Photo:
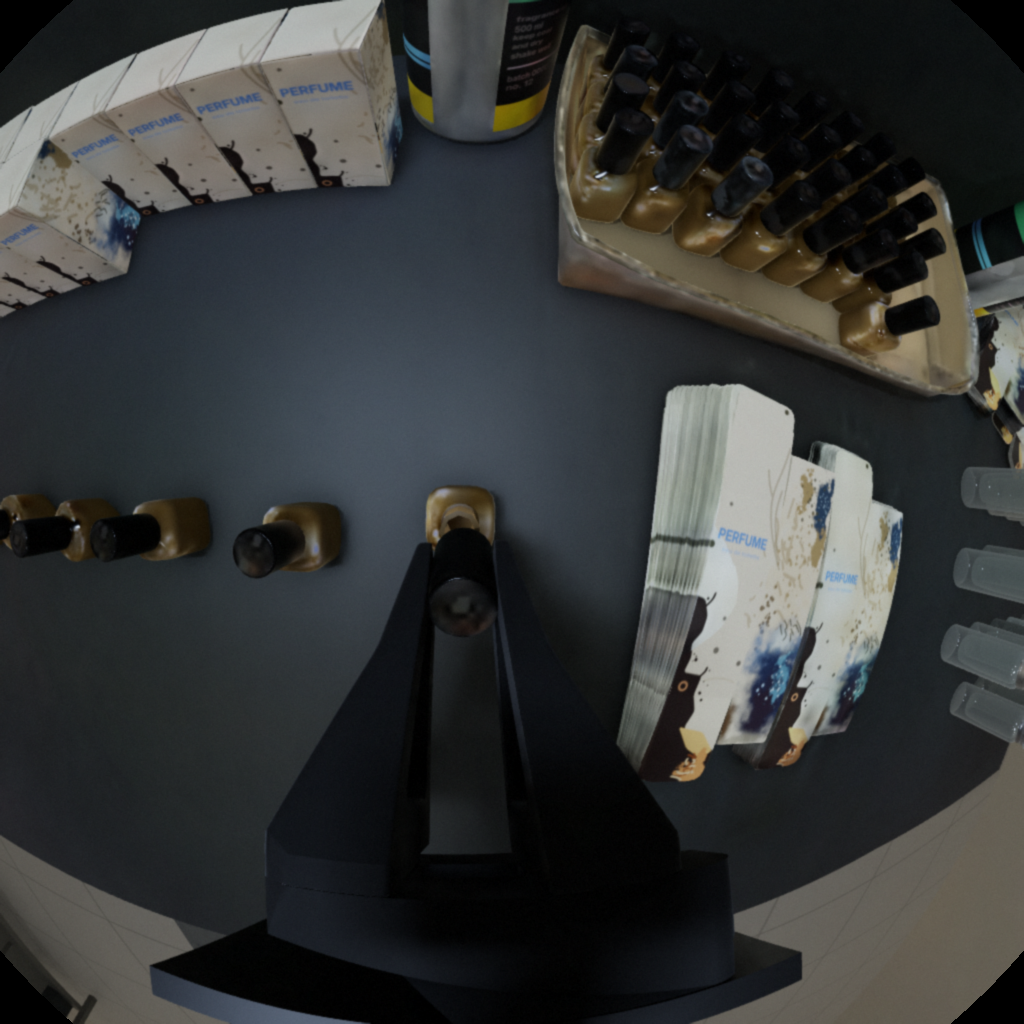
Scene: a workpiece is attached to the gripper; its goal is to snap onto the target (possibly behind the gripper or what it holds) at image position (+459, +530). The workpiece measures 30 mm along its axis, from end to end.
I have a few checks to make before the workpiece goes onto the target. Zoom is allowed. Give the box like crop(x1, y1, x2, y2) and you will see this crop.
crop(410, 490, 550, 630)
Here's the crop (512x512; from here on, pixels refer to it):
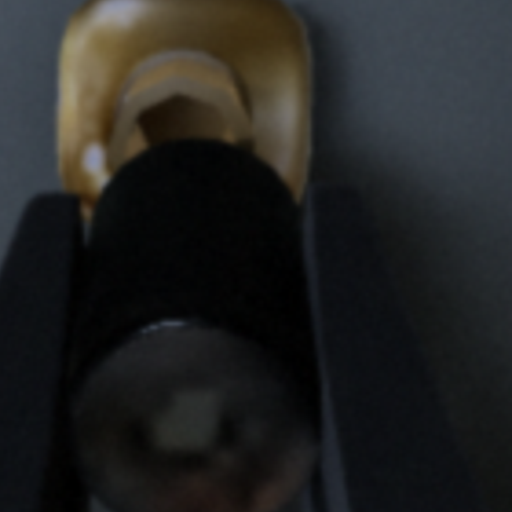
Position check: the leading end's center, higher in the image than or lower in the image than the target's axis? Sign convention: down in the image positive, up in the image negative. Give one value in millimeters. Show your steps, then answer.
Leading end at (196, 233), target at (179, 149)
Gap along the axis ≈ 10.7 mm
Pushed straight on, it lands at (196, 212)
Its miss has a component of 62.9 px down in the image
Scale that way ≈ 12.41 px/mm
Offset = 62.9 / 12.41 = 5.1 mm
Final answer: 5.1
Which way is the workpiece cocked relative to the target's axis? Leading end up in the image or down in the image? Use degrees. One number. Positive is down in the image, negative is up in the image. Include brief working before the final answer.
Leading end at (196, 233)
20 mm back along its center line: (195, 358)
If it were straight, that would be at (195, 284)
The difference has a component of 76.1 px down in the image
At about 15.56 px/mm, that's 76.1 / 15.56 = 4.9 mm
Its back end leans asin(4.9 / 20) = 14° that way, so its leading end points up in the image
Final answer: -14
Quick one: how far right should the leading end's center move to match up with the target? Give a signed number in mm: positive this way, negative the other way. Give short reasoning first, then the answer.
Leading end at (196, 233), target at (179, 149)
Gap along the axis ≈ 10.7 mm
Pushed straight on, it lands at (196, 212)
Its miss has a component of 16.3 px right
Scale that way ≈ 12.5 px/mm
Offset = 16.3 / 12.5 = 1.3 mm
Final answer: -1.3
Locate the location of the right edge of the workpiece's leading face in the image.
(303, 232)
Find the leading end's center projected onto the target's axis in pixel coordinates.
(177, 165)
